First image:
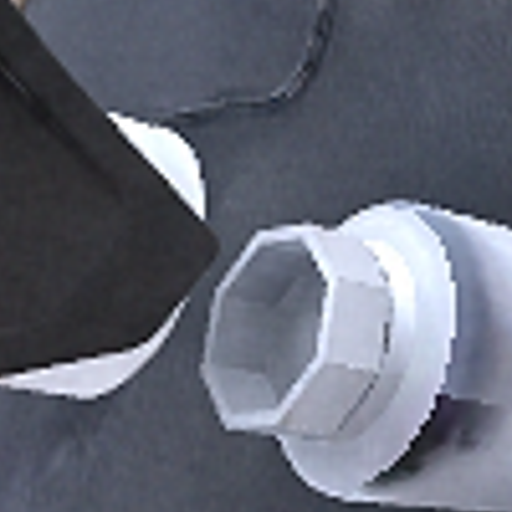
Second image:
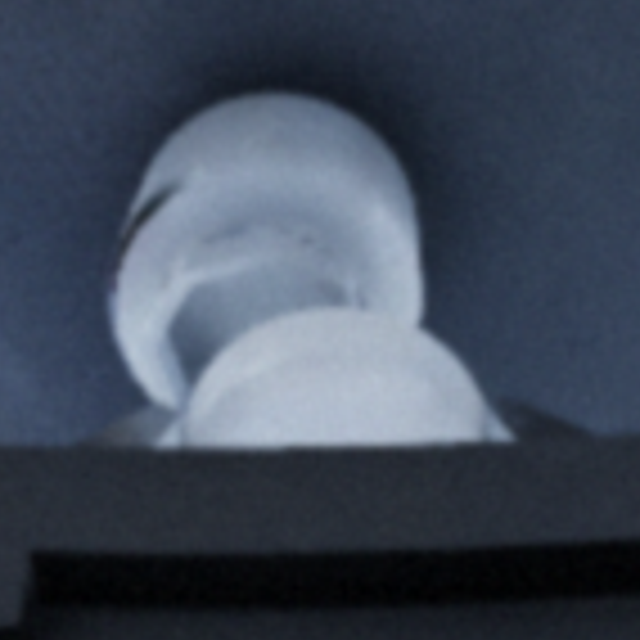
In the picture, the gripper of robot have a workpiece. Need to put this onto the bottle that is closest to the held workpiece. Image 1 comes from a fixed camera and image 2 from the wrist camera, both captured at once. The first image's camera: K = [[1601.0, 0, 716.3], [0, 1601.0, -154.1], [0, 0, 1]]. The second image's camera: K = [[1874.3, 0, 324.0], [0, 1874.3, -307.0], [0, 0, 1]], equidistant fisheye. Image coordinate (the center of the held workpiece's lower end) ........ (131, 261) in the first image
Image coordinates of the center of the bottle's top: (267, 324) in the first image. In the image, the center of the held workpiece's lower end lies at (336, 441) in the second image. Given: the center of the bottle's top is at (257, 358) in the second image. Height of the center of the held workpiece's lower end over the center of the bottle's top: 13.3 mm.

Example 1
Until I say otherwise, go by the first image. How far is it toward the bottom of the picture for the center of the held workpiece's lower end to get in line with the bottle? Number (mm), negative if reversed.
+3.3
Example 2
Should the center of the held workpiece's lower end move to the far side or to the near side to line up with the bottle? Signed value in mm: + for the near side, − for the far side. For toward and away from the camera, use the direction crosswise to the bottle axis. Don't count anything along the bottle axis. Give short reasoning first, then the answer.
The first image: leading end at (131, 261), bottle at (267, 324)
The second image: leading end at (336, 441), bottle at (257, 358)
Let g be the gap along the axis, d the offset away from the first image's camera, and s the offset downward in the first image
s ≈ -3.3 mm
In the first image it looks 15.0 mm out along the axis: 0.8 g + 0.59 d + 0.01 s = 15.0
In the second image it looks 7.7 mm across the axis (right is positive): 0.98 d - 0.22 s = 7.7
Solving: g = 13.5 mm, d = 7.1 mm
=> +7.1
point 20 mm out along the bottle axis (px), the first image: (101, 290)
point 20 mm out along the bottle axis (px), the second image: (246, 447)
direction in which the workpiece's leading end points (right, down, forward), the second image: [0.00, -0.05, 1.00]
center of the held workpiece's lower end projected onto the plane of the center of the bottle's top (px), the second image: (336, 382)
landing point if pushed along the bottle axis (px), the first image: (236, 285)
